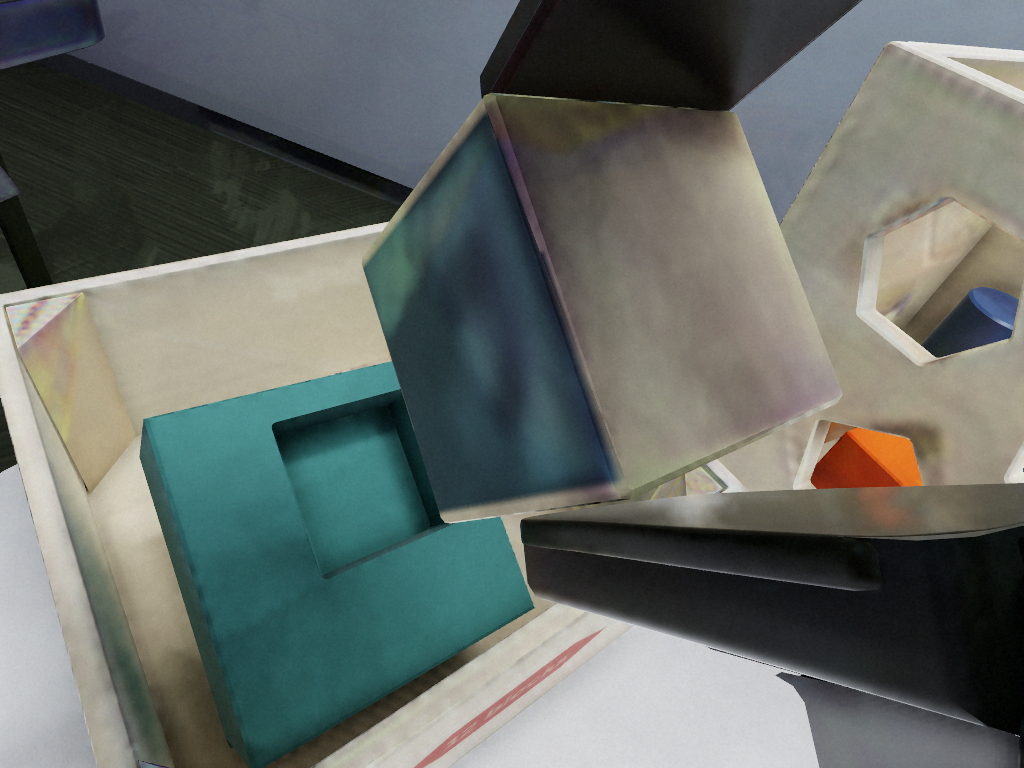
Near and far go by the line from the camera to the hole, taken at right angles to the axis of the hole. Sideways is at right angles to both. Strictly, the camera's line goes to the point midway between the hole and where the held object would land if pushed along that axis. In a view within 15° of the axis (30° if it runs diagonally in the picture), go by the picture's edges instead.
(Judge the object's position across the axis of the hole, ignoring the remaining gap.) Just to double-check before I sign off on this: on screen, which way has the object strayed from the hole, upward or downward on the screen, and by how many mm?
Upward, 4 mm

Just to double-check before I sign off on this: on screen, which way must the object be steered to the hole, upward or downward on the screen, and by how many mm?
Downward, 4 mm

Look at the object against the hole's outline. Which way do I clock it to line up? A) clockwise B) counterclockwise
B

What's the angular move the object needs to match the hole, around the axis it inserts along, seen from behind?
1.5 degrees counterclockwise

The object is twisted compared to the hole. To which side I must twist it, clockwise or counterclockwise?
Counterclockwise

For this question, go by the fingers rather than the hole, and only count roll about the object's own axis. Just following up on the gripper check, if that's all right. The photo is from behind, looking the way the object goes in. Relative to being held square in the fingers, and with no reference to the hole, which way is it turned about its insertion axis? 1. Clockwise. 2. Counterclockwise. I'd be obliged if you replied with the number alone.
2

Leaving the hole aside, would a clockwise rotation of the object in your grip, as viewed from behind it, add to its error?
No

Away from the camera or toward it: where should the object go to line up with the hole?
Away from it

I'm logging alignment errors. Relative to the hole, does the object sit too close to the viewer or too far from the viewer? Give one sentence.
It sits too close to the viewer.

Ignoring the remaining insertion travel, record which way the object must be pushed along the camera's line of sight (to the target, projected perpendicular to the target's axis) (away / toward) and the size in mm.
Away, 5 mm

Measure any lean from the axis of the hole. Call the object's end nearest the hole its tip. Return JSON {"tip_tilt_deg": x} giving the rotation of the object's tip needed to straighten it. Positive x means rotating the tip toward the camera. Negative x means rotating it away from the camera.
{"tip_tilt_deg": 1.5}

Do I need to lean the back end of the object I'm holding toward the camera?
No.

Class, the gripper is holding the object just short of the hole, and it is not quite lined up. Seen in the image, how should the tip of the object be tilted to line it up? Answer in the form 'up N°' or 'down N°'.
down 2.4°

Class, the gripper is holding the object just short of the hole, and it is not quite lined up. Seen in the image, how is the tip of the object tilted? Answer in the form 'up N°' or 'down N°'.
up 2.4°
